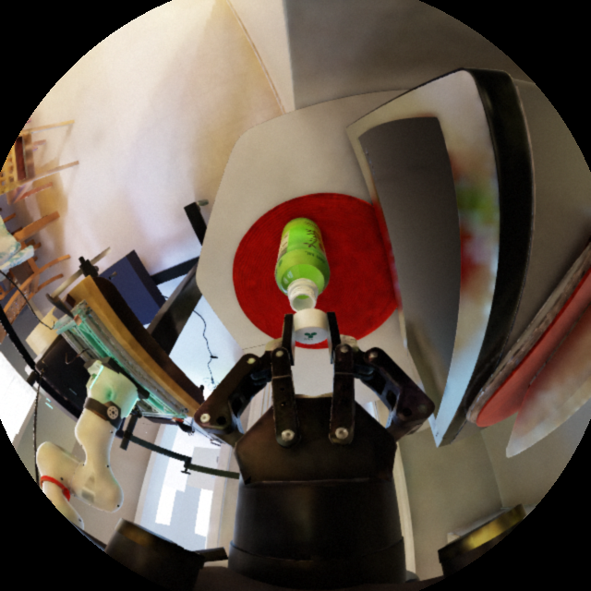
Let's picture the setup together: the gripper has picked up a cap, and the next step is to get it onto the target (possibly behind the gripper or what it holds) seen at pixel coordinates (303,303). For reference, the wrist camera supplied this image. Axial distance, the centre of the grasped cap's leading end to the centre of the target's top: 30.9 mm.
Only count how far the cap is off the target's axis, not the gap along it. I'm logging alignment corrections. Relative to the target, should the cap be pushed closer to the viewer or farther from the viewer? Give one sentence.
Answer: It should be pushed farther from the viewer.
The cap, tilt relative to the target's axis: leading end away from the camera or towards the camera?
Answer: towards
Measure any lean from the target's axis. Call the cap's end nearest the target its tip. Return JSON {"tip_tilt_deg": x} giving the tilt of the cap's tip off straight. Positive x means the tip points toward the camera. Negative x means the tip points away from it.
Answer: {"tip_tilt_deg": 15}
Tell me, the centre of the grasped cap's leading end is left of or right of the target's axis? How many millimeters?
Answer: 5.7 mm right
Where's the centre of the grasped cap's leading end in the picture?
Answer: (309, 318)
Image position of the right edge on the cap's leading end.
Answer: (327, 317)
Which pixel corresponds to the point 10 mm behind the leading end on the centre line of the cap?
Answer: (310, 328)
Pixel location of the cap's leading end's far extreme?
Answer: (310, 327)
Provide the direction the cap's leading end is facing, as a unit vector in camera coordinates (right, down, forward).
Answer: [0.00, -0.77, 0.64]
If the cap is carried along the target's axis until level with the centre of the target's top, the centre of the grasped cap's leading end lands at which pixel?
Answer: (308, 297)
